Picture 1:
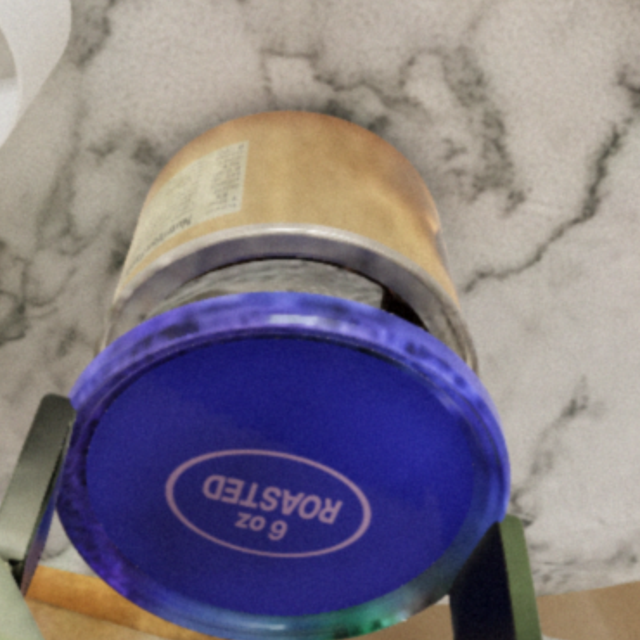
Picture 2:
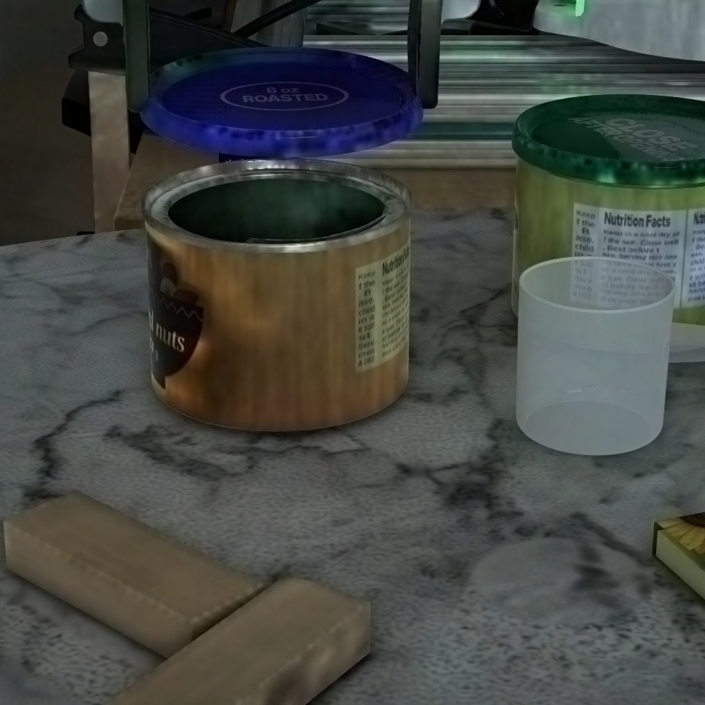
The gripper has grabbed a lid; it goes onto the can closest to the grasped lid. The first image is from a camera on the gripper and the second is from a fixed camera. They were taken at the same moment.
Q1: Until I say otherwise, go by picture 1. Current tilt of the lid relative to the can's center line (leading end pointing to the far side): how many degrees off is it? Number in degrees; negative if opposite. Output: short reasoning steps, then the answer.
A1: If it were straight, the lid would be seen about 47° from end-on
It's seen about 44° from end-on
Its rear end leans 47 - 44 = 3° to the near side, so its leading end points to the far side
=> +3

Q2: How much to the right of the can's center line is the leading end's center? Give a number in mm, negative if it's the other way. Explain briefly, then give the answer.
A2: Leading end at [279, 483], can at [284, 399]
Gap along the axis ≈ 29.6 mm
Pushed straight on, it lands at [283, 383]
Its miss has a component of 1.3 px left
Scale that way ≈ 4.61 px/mm
Offset = 1.3 / 4.61 = 0.3 mm
=> -0.3

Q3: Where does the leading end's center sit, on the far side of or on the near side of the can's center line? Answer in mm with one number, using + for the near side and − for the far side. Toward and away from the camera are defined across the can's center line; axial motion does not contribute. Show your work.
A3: Picture 1: leading end at [279, 483], can at [284, 399]
Picture 2: leading end at [281, 110], can at [277, 198]
Let g be the gap along the axis, d the offset away from picture 1's camera, and s the offset to the right in picture 1
s ≈ -0.3 mm
In picture 1 it looks 16.2 mm out along the axis: 0.66 g + 0.75 d = 16.2
In picture 2 it looks 26.8 mm out along the axis: 0.95 g + 0.3 d - 0.11 s = 26.8
Solving: g = 29.6 mm, d = -4.4 mm
=> +4.4

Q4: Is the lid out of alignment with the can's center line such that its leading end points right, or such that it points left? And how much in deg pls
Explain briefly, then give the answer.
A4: Leading end at [279, 483]
10 mm back along its center line: [277, 521]
If it were straight, that would be at [277, 523]
The difference has a component of 0.3 px left
At about 5.5 px/mm, that's 0.3 / 5.5 = 0.1 mm
Its rear end leans asin(0.1 / 10) = 1° that way, so its leading end points right
=> 1 degree right
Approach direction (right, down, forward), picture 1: [0.09, -0.55, 0.83]
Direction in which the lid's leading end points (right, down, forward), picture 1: [0.10, -0.51, 0.85]
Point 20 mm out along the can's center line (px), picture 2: [276, 137]
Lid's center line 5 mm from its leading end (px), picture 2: [282, 94]
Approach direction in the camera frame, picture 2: [0.00, 0.92, 0.39]
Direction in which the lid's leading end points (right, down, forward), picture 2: [-0.02, 0.90, 0.43]
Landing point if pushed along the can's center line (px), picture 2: [283, 202]
